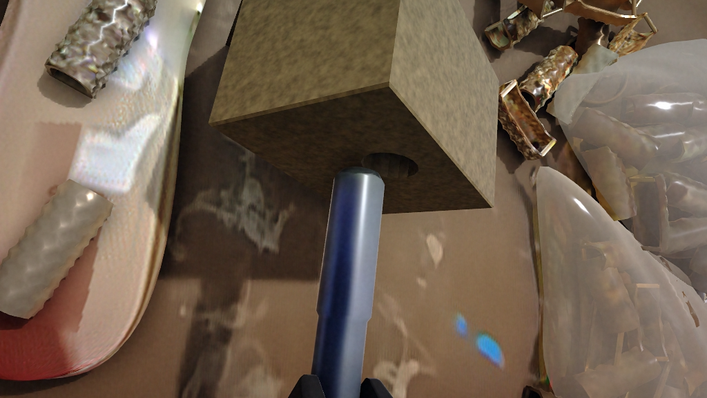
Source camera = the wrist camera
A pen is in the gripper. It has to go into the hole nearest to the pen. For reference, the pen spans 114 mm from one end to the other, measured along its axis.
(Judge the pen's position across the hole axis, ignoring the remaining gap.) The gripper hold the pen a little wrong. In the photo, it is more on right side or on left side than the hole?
Left side
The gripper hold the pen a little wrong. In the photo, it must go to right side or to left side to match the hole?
Right side
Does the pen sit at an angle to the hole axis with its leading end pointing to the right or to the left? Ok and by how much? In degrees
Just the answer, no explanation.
Left, 1 deg
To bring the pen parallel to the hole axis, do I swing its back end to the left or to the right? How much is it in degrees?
Left, 1 deg
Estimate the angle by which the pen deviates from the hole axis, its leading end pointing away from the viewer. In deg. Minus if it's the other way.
-6
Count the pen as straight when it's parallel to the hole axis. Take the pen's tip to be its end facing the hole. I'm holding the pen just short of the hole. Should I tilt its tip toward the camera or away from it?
Away from the camera.
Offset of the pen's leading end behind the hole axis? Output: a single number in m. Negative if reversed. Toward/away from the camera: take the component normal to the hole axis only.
-0.0004
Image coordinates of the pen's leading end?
[360, 172]
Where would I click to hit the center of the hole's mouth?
[389, 165]
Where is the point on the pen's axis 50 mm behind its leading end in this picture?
[335, 385]
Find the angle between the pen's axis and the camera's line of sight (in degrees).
73 deg
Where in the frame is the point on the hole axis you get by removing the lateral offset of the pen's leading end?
[388, 177]
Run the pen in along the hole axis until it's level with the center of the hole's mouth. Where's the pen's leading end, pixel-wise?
[362, 161]
